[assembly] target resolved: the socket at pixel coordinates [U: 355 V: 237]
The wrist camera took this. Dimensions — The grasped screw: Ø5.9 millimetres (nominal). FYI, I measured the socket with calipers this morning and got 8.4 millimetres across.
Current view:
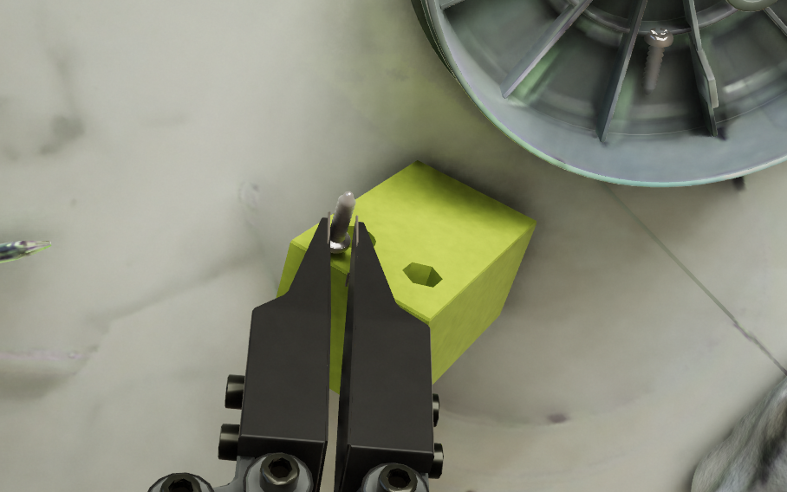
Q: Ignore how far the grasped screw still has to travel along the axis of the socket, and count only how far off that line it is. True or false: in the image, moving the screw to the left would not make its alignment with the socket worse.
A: False
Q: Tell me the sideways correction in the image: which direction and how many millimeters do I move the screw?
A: Right, 3.8 mm
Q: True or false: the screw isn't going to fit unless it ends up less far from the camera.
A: False
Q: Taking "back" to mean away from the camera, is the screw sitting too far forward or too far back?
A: too far forward
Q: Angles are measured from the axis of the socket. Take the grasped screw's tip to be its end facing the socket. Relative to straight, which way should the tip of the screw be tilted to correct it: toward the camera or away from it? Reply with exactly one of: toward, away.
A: toward
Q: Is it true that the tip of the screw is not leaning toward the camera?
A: Yes
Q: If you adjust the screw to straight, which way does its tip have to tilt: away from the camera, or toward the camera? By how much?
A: Toward the camera, 14 degrees
